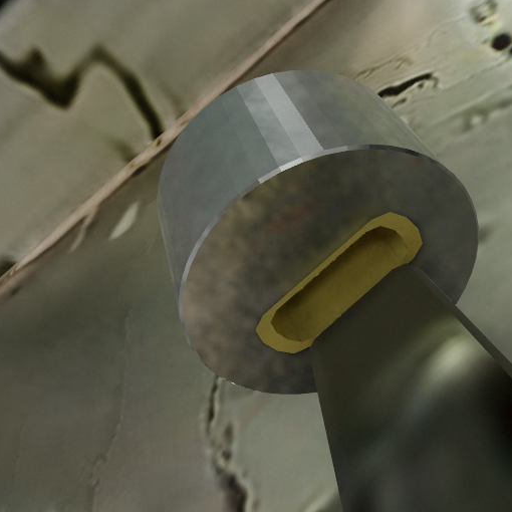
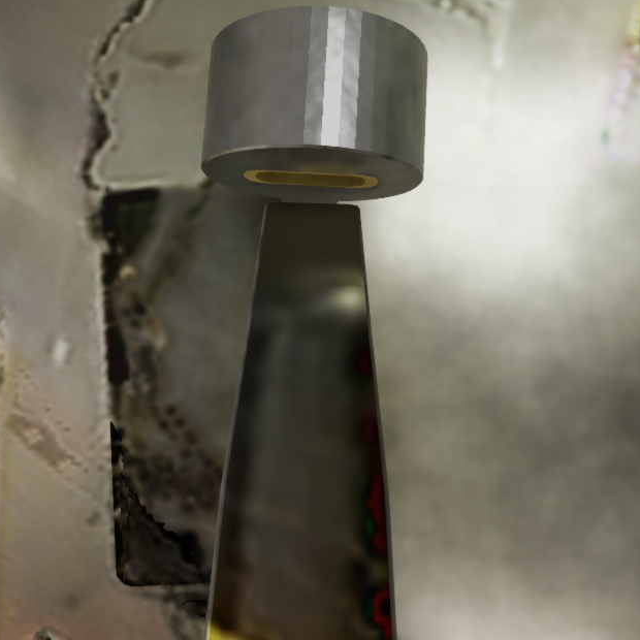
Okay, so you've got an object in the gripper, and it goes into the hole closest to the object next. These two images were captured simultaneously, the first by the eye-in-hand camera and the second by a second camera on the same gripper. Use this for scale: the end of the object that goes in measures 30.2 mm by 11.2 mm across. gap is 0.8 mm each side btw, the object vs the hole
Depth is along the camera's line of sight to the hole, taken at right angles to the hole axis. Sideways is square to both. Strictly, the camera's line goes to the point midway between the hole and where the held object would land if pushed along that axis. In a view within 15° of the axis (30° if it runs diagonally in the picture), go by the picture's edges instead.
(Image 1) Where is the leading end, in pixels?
(369, 318)
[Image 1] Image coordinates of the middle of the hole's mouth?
(339, 286)
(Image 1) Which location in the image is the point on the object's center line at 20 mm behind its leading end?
(405, 387)
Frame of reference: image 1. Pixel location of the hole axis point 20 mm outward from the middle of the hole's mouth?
(377, 358)
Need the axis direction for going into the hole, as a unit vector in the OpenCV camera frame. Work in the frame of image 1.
[-0.33, -0.56, 0.76]
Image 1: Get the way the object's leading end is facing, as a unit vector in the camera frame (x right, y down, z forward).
[-0.26, -0.45, 0.85]
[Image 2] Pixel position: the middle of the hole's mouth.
(310, 179)
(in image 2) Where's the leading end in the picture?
(312, 209)
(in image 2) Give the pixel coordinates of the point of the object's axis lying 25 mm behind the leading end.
(309, 292)
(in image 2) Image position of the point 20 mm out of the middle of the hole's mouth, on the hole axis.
(306, 248)
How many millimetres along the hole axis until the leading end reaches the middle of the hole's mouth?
7.9 mm
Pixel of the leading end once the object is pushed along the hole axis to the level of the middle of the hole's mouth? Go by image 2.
(313, 182)
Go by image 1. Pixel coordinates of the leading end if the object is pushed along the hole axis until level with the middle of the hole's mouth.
(355, 292)
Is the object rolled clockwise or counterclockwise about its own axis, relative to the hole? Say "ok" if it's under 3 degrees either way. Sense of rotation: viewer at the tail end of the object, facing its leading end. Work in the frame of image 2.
ok
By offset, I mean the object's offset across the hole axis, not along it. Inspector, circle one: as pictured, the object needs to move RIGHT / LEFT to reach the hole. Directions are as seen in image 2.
Left
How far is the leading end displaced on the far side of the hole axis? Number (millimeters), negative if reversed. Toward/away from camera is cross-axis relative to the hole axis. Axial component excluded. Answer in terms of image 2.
4.1
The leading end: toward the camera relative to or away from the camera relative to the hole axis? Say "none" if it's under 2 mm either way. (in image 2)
away
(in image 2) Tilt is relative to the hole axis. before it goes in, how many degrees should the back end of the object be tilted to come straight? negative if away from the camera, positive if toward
-9°
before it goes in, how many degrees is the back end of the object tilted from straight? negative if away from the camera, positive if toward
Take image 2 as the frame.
+9°
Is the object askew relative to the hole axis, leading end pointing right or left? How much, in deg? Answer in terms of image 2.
left, 2 degrees
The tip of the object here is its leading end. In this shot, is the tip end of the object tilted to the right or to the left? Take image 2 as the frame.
It's tilted to the left.
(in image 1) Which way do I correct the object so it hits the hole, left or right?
left
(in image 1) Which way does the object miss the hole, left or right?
right
